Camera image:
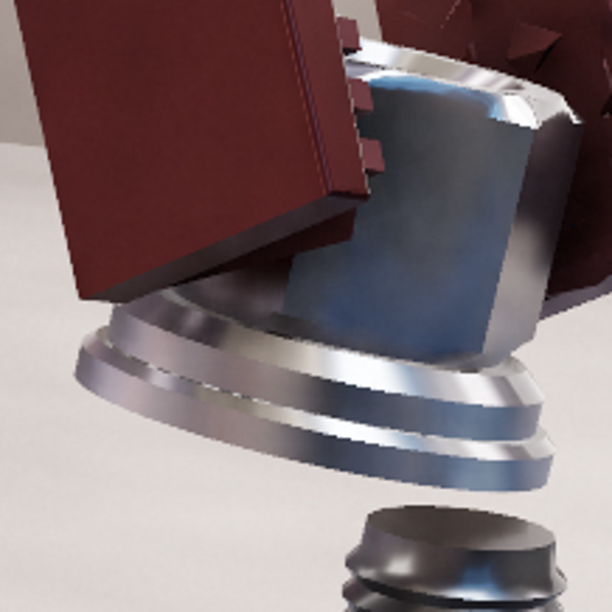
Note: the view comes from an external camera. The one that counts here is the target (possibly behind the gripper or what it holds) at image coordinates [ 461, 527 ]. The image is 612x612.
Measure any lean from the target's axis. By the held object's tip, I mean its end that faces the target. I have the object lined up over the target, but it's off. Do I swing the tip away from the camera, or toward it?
Away from the camera.
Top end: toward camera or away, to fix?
toward
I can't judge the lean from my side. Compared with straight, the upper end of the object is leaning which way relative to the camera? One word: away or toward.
away
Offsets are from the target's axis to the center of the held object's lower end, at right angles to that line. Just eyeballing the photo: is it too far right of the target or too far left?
It's too far left.
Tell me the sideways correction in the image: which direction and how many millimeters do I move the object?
Right, 10.5 mm
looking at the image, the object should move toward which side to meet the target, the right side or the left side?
the right side
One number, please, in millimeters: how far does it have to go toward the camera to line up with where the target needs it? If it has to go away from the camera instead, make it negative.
+4.5 mm
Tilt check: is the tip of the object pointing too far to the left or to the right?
left
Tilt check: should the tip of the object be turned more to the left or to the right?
right
